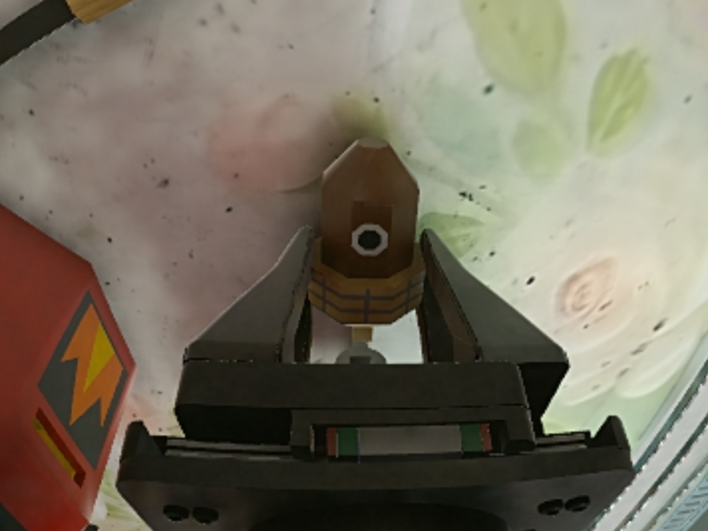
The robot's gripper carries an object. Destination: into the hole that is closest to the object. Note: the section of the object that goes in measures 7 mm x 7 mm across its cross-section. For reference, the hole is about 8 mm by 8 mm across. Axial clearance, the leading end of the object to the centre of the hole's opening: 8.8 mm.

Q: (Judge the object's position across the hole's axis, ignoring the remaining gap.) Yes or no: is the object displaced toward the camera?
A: No
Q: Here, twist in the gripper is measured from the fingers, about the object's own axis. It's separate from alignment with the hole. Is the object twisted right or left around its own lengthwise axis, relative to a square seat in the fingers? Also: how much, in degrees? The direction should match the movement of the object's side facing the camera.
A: Hard to tell from this view: somewhere between 11 degrees left and 23 degrees right. A closer look or another angle would help.
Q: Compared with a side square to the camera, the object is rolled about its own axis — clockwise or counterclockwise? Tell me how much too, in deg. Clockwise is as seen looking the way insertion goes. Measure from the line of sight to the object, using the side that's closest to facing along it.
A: Unclear from this view: probably between 21 degrees clockwise and 13 degrees counterclockwise. A closer look or another angle would help.
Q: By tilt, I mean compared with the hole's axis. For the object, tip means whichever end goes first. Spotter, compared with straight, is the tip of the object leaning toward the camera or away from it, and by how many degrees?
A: Toward the camera, 2°
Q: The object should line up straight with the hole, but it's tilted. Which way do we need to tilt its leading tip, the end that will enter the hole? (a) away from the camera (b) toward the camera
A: a
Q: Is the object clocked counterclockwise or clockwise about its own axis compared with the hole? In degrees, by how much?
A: Unclear from this view: probably between 15 degrees clockwise and 19 degrees counterclockwise. A closer look or another angle would help.
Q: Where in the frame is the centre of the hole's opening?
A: (361, 364)
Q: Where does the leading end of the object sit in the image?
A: (362, 335)
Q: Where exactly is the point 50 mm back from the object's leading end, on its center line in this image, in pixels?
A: (369, 205)
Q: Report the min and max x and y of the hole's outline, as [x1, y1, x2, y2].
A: [349, 356, 373, 372]
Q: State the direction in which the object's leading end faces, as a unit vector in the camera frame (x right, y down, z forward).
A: [-0.07, 0.87, 0.49]
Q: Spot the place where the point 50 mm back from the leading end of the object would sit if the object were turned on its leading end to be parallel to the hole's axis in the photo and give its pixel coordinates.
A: (367, 208)
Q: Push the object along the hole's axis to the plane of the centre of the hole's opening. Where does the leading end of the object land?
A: (361, 353)
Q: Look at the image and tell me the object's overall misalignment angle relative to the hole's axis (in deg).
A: 2 degrees
